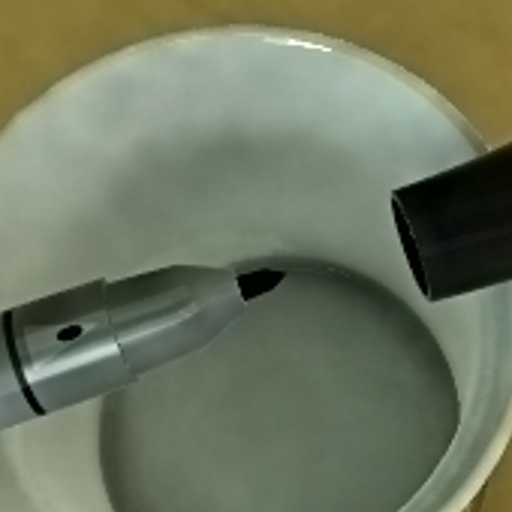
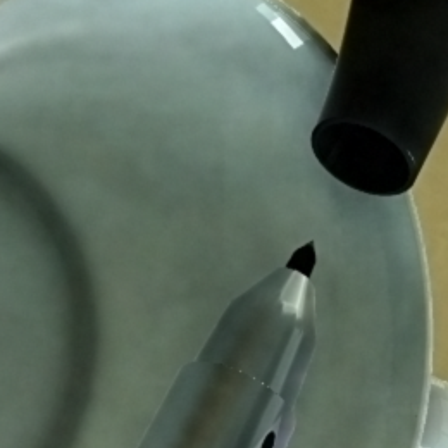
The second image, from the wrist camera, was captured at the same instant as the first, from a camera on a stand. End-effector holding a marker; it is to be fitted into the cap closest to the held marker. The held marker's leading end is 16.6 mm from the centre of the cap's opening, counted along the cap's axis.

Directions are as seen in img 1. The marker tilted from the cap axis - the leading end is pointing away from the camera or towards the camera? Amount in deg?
away, 1 degree
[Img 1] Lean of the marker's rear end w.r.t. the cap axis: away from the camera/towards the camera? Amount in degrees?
towards, 1 degree
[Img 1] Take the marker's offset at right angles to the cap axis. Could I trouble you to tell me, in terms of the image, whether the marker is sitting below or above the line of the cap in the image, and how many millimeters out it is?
Above, 1.8 mm
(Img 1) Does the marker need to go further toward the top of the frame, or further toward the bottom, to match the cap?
Further toward the bottom
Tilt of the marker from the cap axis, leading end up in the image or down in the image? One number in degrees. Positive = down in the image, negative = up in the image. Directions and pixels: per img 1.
-1
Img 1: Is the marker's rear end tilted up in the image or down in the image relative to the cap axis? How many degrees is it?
down, 1 degree
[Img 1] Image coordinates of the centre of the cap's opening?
(410, 247)
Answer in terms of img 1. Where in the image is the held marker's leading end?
(288, 272)
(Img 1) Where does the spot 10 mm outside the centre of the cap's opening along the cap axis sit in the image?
(339, 270)
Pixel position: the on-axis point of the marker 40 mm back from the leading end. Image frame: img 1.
(9, 368)
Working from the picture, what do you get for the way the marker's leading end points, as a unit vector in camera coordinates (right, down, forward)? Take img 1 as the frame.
[0.95, -0.32, 0.00]
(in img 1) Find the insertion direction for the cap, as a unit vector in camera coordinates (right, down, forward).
[0.95, -0.31, -0.02]
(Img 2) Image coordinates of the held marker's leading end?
(313, 239)
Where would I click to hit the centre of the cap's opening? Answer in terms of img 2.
(362, 158)
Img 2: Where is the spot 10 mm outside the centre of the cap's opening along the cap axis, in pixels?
(335, 210)
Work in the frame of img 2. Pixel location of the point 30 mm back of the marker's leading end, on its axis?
(213, 445)
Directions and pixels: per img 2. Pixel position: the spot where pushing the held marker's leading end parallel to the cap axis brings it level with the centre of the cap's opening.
(361, 149)
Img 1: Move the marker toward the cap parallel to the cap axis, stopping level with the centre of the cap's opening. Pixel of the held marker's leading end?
(406, 234)
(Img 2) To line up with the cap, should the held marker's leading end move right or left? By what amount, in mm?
right, 0.8 mm
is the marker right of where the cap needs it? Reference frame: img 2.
no
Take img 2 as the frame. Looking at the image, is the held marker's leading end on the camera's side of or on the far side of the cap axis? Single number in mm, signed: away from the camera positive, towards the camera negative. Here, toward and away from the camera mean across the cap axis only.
-1.6
